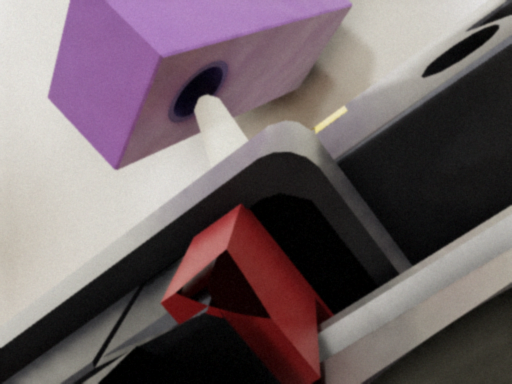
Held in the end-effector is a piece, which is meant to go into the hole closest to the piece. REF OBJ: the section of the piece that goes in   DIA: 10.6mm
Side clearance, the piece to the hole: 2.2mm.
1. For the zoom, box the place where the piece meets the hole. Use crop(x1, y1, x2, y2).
crop(150, 40, 280, 170)
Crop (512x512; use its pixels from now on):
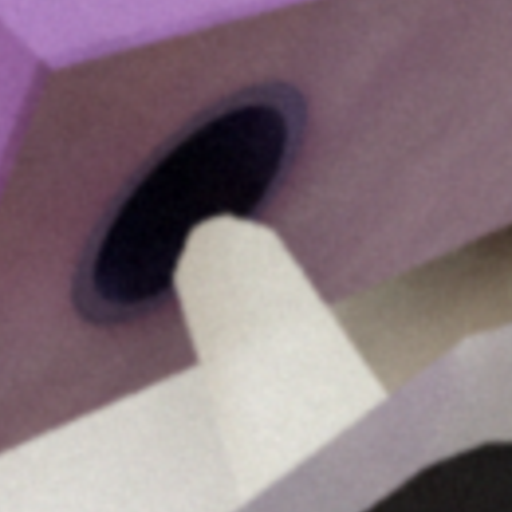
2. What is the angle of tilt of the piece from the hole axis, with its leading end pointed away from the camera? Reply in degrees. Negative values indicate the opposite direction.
4
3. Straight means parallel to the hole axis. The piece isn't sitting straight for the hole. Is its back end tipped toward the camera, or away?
Toward
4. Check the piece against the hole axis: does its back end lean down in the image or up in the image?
Down
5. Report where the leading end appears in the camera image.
(211, 230)
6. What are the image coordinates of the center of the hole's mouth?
(192, 207)
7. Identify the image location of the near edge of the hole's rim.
(153, 168)
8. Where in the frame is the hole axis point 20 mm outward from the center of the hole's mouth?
(427, 438)
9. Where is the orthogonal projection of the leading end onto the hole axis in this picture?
(215, 229)
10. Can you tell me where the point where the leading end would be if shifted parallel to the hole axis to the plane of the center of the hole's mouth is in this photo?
(187, 207)
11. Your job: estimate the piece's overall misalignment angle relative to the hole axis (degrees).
18°
